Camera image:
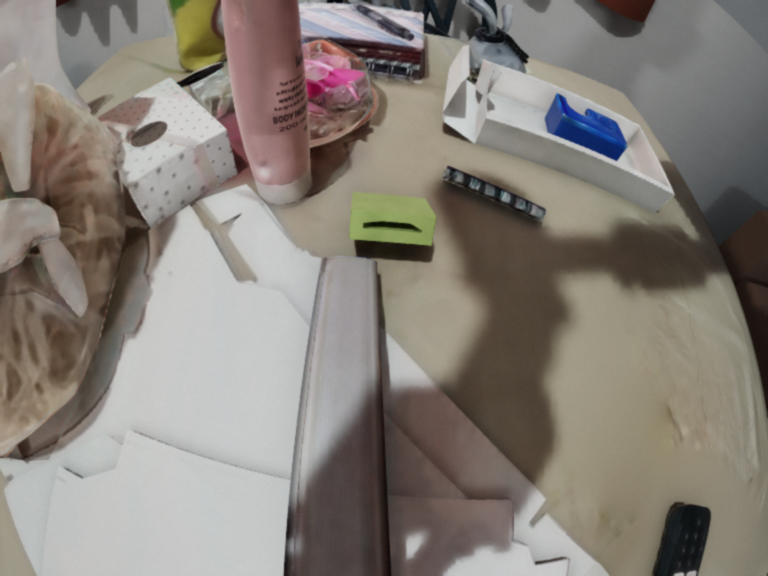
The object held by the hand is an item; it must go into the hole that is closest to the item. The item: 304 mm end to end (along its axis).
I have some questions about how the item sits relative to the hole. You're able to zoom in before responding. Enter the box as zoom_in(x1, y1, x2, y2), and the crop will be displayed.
zoom_in(210, 170, 480, 440)
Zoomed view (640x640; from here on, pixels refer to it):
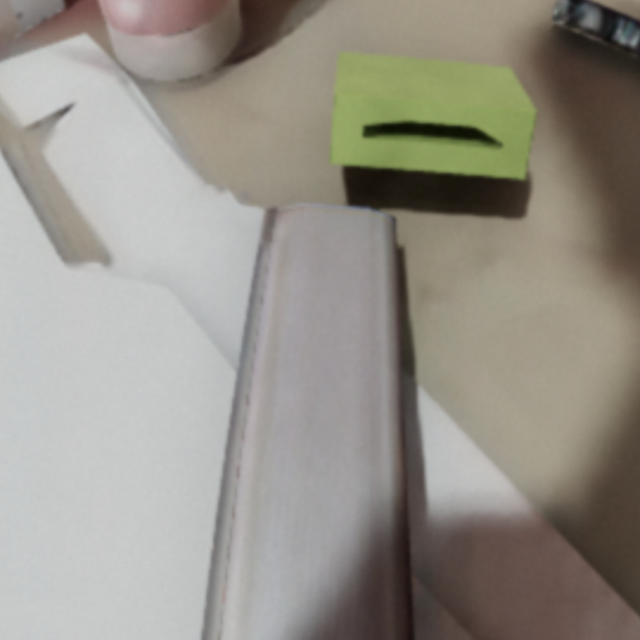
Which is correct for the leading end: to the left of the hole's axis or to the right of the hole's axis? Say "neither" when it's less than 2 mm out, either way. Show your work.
Leading end at [330, 210], hole at [434, 133]
Gap along the axis ≈ 3.6 mm
Pushed straight in, it lands at [331, 204]
Its miss has a component of 107.6 px left
Scale that way ≈ 4.27 px/mm
Offset = 107.6 / 4.27 = 25.2 mm
So: Left
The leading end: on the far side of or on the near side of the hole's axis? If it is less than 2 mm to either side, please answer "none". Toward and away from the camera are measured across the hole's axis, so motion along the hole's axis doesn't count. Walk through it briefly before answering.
Leading end at [330, 210], hole at [434, 133]
Gap along the axis ≈ 3.6 mm
Pushed straight in, it lands at [331, 204]
Its miss has a component of 64.1 px to the far side
Scale that way ≈ 3.92 px/mm
Offset = 64.1 / 3.92 = 16.4 mm
So: Far side
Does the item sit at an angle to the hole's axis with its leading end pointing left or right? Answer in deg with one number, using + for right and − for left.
2
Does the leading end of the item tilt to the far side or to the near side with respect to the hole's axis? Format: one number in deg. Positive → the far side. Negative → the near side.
-9
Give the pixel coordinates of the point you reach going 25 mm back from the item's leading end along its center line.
[326, 278]
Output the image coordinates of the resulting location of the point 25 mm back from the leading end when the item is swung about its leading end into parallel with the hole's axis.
[327, 263]
